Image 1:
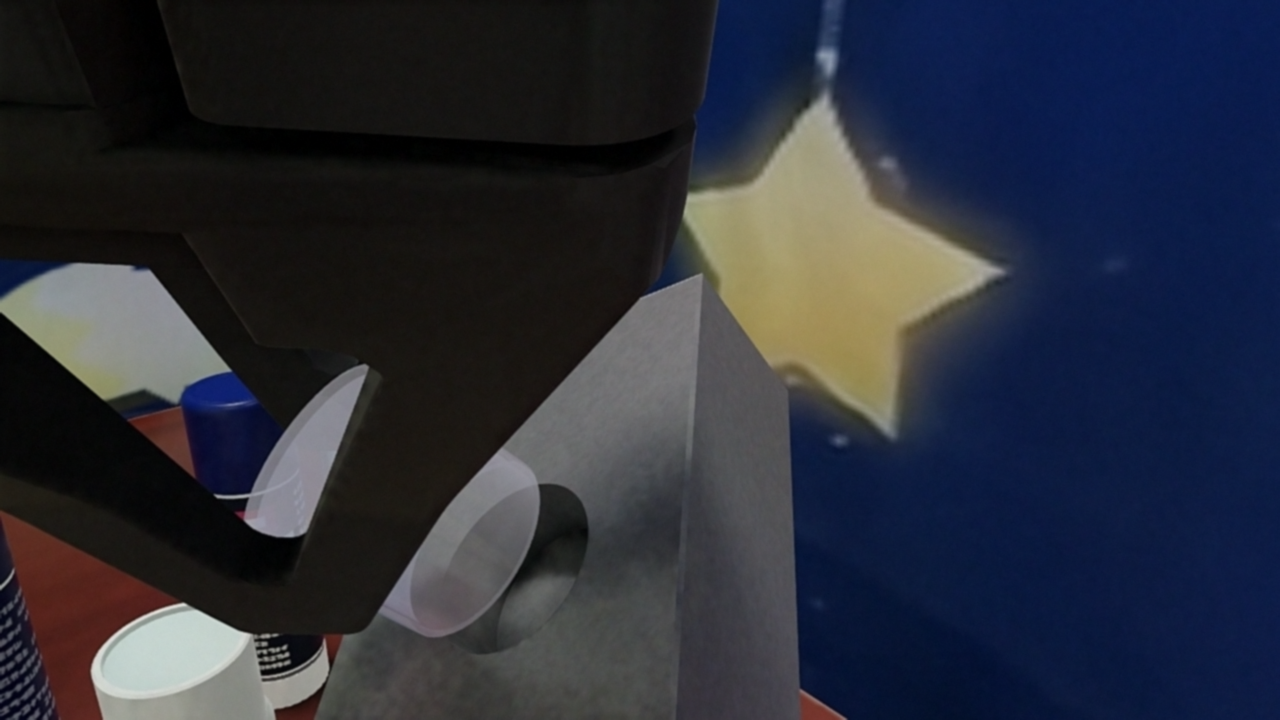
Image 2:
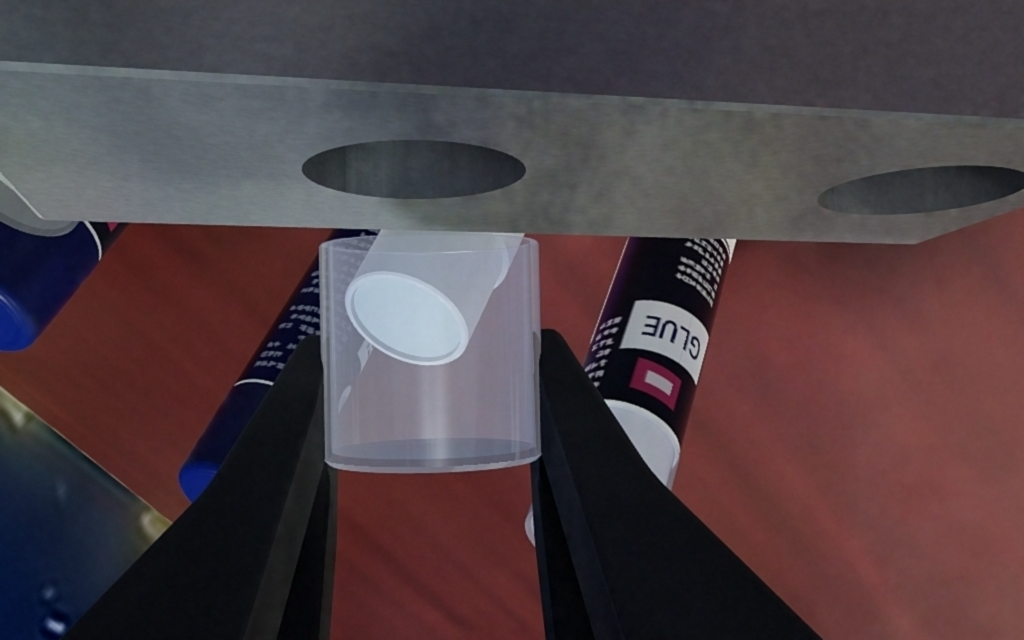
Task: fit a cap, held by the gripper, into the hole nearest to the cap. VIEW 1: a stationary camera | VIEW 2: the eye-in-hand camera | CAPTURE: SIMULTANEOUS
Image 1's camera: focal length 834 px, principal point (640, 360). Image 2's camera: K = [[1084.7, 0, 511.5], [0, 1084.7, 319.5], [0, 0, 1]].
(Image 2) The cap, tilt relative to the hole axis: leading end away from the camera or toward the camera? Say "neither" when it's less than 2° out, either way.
Toward
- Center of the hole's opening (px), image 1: (511, 563)
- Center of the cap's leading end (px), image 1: (470, 543)
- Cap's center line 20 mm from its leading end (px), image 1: (346, 470)
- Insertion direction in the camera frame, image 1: [0.53, 0.61, 0.58]
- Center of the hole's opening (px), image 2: (414, 172)
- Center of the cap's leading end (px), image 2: (429, 243)
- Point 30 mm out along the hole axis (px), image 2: (416, 432)
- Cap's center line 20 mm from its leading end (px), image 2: (433, 418)
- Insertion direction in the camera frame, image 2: [-0.02, -0.99, 0.13]
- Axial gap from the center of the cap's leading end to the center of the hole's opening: 8.4 mm
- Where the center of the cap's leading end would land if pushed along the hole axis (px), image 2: (429, 172)
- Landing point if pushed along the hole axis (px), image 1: (510, 573)
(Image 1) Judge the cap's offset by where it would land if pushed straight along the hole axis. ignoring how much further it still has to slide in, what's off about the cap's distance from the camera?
it's too close
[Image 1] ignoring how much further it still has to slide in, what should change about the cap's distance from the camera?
make it farther
